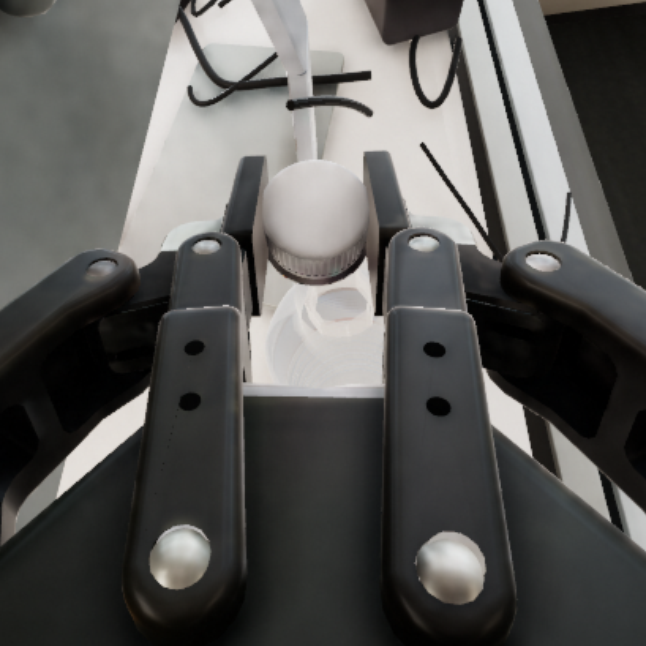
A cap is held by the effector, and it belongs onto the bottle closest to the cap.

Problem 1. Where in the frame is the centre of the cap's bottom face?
(315, 235)

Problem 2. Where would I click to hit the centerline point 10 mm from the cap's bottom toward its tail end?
(315, 218)

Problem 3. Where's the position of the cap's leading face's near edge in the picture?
(324, 286)

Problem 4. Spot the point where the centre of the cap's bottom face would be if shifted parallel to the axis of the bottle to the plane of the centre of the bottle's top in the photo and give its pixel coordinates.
(327, 293)

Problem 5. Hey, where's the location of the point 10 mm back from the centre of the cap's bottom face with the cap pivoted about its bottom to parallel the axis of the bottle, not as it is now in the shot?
(311, 214)

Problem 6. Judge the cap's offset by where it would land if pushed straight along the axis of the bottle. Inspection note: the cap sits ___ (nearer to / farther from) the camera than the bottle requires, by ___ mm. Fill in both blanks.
Farther from, 1.0 mm

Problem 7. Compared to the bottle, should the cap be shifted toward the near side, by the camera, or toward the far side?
Toward the near side, 1.0 mm.

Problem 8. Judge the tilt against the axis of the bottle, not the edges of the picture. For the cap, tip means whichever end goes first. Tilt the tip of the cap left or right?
Right

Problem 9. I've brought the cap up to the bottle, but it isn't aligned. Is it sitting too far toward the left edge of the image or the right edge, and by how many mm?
The left edge, 3.4 mm

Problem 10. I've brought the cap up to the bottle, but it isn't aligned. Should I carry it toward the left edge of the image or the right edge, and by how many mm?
The right edge, 3.4 mm

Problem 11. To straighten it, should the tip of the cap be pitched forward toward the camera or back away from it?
The tip should be pitched forward toward the camera.

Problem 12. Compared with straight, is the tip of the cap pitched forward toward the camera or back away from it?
The tip is pitched back away from the camera.
